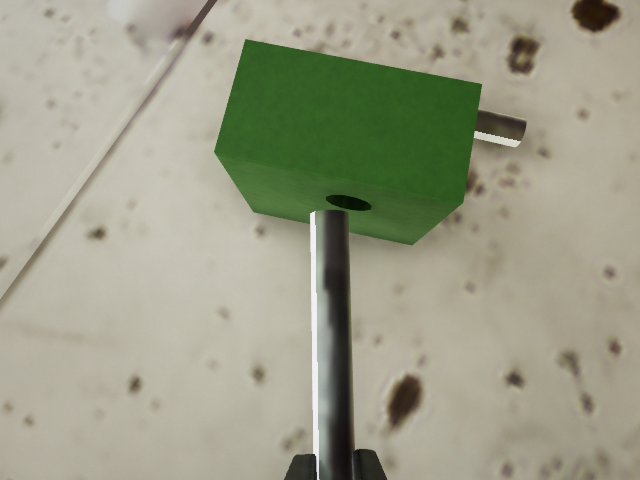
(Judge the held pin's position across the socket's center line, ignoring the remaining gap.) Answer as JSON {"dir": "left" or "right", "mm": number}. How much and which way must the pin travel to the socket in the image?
{"dir": "right", "mm": 4.0}
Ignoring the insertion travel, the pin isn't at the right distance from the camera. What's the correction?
Move it farther from the camera.
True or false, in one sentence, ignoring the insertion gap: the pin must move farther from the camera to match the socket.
True, it must move farther from the camera.
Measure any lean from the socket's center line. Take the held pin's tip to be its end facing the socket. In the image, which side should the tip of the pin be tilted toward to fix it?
Right
